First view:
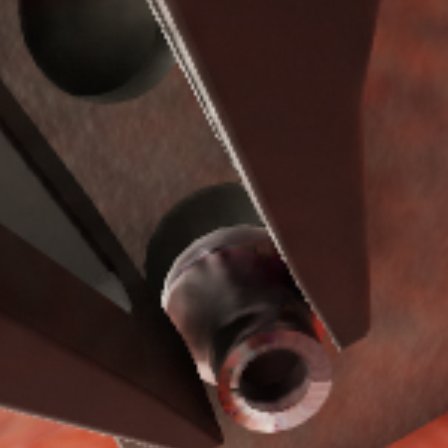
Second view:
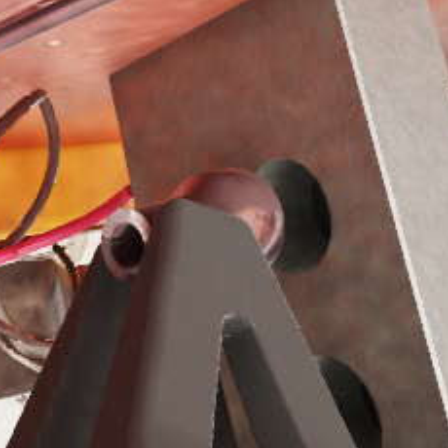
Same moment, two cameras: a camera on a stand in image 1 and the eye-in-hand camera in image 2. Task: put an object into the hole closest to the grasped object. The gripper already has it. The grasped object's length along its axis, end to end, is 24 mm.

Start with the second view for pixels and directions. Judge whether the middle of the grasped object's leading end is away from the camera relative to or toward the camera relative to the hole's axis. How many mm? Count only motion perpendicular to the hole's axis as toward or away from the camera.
Toward, 1.8 mm
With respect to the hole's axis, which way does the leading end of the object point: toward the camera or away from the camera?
Away
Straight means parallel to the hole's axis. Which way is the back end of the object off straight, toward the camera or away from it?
Toward the camera, by 11°.
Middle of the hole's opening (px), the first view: [222, 260]
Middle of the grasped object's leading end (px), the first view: [235, 292]
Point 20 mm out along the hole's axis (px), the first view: [280, 303]
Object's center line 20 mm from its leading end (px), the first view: [263, 363]
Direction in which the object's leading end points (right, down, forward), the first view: [-0.06, -0.45, 0.89]
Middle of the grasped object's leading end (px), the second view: [246, 220]
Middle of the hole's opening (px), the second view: [286, 216]
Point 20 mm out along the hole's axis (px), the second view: [184, 238]
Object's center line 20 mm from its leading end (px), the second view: [152, 240]
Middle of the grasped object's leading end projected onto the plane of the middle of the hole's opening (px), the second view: [293, 210]
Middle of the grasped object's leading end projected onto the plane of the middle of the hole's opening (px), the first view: [211, 272]
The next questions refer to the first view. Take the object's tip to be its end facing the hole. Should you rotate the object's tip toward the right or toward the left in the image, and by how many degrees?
Toward the left, 10°
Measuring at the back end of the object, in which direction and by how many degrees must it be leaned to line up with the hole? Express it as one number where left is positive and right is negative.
-10°
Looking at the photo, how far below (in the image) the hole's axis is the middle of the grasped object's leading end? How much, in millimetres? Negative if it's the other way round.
1.4
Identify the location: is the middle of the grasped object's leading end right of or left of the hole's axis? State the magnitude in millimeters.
Left, 1.4 mm
